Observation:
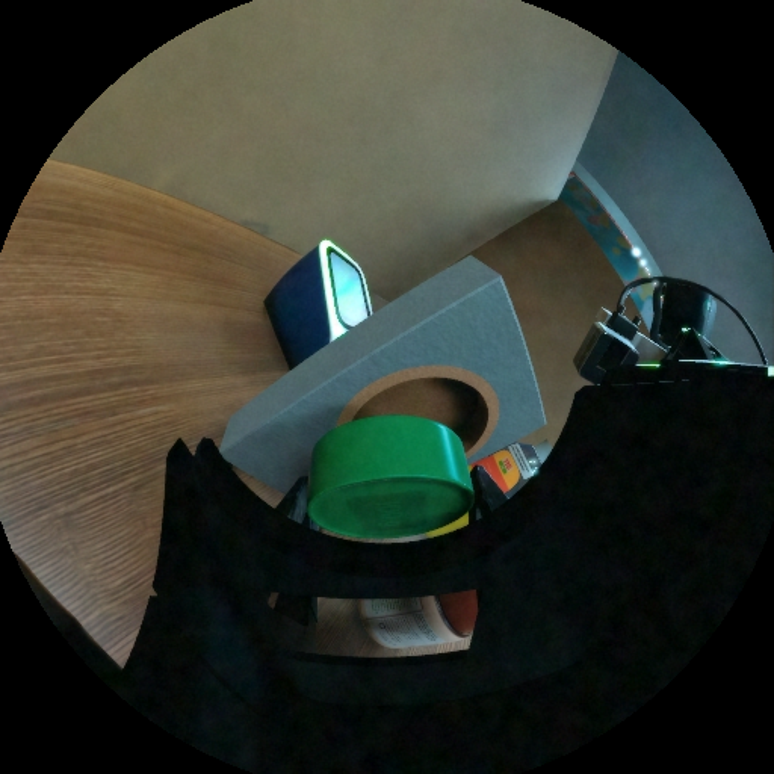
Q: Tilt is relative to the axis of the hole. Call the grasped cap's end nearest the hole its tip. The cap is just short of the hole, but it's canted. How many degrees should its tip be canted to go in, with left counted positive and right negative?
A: +4°
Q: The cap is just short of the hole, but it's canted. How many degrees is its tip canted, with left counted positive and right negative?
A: -4°
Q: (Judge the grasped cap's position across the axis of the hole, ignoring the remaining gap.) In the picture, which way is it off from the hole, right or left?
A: left
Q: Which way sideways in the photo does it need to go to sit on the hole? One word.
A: right
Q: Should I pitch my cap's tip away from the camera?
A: Yes.
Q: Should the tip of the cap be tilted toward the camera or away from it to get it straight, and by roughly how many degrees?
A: Away from the camera, 3°
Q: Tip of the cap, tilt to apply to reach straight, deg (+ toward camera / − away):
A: -3°
